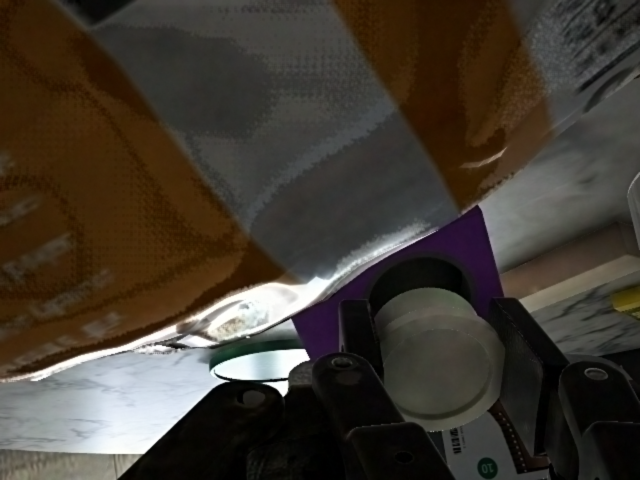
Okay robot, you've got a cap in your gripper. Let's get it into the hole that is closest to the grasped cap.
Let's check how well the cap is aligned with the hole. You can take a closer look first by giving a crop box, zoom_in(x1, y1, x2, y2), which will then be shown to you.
zoom_in(260, 200, 500, 440)
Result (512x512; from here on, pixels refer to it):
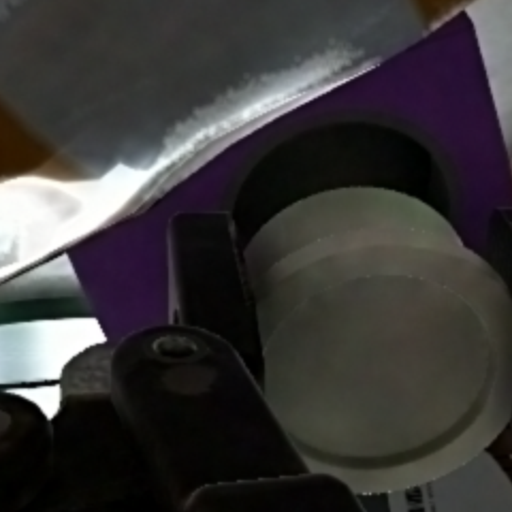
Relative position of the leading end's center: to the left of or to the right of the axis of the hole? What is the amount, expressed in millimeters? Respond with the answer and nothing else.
1.8 mm left
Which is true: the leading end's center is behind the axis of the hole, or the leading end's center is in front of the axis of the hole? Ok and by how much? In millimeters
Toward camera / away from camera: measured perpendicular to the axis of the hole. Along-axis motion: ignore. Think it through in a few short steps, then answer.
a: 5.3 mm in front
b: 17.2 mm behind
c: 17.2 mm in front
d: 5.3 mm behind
Leading end at (350, 289), hole at (340, 217)
Gap along the axis ≈ 22.4 mm
Pushed straight in, it lands at (318, 190)
Its miss has a component of 32.2 px toward the viewer
Scale that way ≈ 6.13 px/mm
Offset = 32.2 / 6.13 = 5.3 mm
Final answer: a
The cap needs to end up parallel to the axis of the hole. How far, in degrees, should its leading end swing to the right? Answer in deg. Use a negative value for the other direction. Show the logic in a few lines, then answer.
Leading end at (350, 289)
10 mm back along its center line: (365, 338)
If it were straight, that would be at (367, 340)
The difference has a component of 0.8 px to the left
At about 8.78 px/mm, that's 0.8 / 8.78 = 0.1 mm
Its tail end leans asin(0.1 / 10) = 1° that way, so its leading end points to the right
Final answer: -1
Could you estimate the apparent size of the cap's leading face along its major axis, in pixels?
240
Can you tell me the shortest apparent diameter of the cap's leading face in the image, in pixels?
196
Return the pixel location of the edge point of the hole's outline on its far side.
(368, 300)
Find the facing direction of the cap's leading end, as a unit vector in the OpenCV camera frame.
[-0.03, -0.44, 0.90]
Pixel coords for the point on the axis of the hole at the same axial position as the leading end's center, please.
(375, 317)
